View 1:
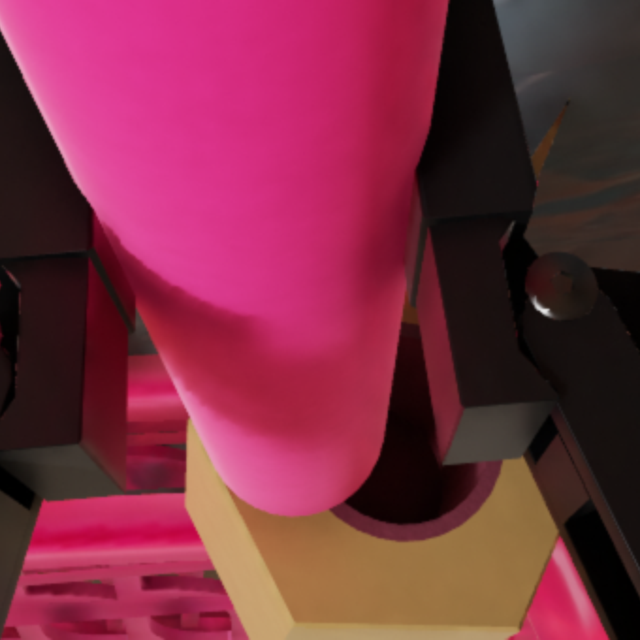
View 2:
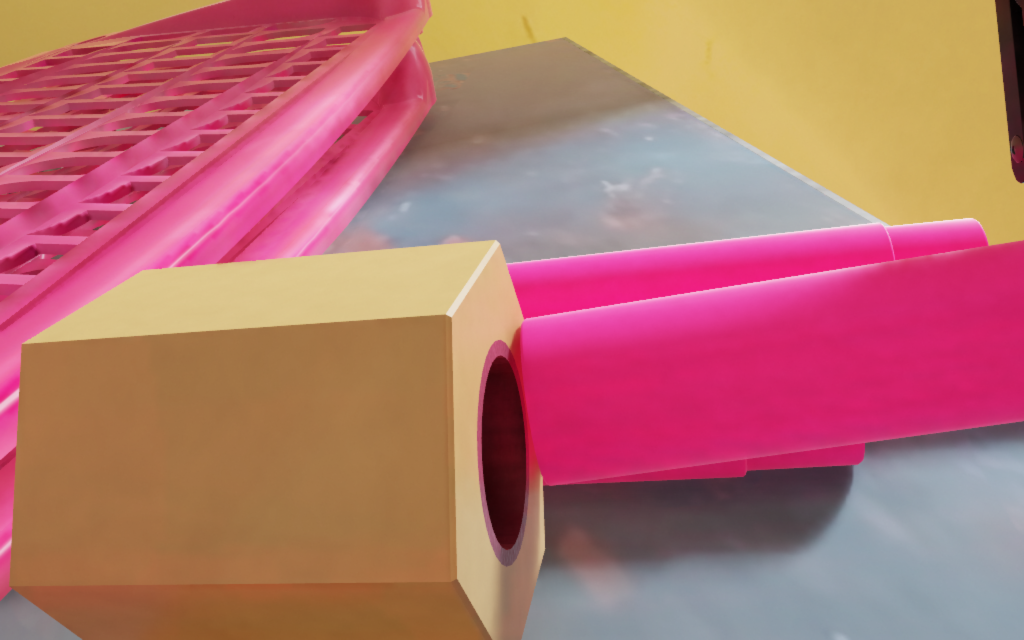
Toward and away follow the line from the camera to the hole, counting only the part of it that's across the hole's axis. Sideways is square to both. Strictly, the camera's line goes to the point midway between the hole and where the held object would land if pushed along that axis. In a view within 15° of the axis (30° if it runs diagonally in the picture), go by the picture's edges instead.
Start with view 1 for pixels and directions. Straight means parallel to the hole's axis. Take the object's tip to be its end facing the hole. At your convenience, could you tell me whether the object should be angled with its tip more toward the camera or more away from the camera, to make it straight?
Toward
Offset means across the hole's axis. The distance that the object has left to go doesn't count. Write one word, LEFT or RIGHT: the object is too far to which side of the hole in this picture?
LEFT
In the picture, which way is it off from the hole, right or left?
left
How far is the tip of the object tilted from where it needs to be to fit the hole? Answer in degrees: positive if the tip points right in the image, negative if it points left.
+5°
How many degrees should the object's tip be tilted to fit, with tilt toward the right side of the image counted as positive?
-5°
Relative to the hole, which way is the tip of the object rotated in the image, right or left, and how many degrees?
Right, 5 degrees
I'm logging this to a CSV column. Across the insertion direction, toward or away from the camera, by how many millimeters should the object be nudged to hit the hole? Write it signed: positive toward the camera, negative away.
-7
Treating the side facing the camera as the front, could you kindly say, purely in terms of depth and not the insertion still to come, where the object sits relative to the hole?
In front of it
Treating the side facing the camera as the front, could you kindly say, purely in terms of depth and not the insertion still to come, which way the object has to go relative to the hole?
Toward the back
